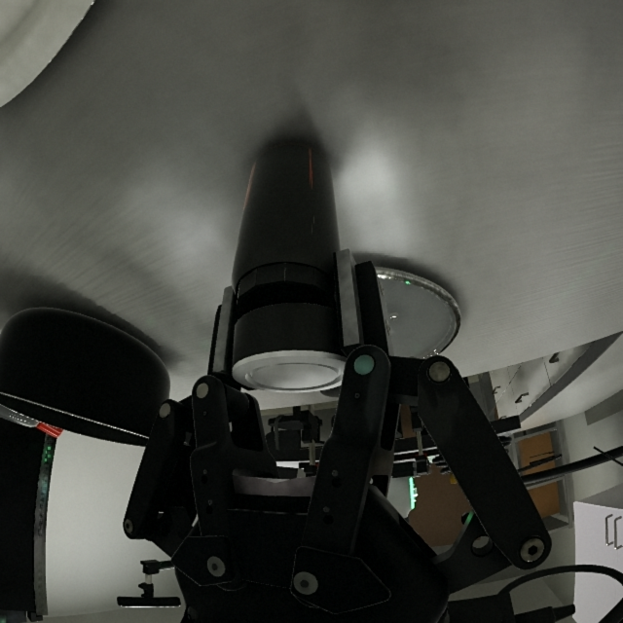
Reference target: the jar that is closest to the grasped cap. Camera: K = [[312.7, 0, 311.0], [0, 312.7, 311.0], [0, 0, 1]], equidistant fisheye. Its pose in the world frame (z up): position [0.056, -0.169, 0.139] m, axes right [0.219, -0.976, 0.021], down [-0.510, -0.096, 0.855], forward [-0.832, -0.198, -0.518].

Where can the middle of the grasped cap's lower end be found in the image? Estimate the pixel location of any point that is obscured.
(293, 332)
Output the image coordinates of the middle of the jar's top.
(286, 311)
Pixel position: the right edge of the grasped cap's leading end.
(352, 331)
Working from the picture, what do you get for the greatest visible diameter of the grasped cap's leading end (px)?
118
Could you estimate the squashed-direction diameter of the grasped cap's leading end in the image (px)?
51
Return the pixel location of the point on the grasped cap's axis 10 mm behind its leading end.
(294, 358)
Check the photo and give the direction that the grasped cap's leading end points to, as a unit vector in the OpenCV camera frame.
[-0.04, -0.88, 0.48]
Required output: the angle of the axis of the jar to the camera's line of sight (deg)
59
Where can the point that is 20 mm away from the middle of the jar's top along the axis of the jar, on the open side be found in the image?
(285, 366)
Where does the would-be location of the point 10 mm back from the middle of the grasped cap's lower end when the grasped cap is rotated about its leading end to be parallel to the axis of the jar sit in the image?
(293, 358)
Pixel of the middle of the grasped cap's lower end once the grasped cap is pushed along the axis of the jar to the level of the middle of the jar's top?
(293, 318)
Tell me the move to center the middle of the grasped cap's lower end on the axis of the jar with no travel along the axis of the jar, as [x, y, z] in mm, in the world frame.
[4.6, 3.3, 0.0]
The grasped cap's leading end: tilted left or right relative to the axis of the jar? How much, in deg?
1° left
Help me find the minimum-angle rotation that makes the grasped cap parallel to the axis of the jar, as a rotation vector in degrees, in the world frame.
[-2, 2, 0]
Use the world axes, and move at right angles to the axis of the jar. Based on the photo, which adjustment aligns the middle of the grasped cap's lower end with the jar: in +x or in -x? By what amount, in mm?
4.6 mm +x
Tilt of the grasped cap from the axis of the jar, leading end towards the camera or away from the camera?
towards
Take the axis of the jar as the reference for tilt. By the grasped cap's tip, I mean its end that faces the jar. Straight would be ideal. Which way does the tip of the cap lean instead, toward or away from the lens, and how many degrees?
Toward the lens, 3°
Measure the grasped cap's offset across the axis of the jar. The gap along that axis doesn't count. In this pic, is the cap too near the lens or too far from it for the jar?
Too far
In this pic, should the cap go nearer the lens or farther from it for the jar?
Nearer
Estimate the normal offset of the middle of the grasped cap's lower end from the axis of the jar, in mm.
5.6
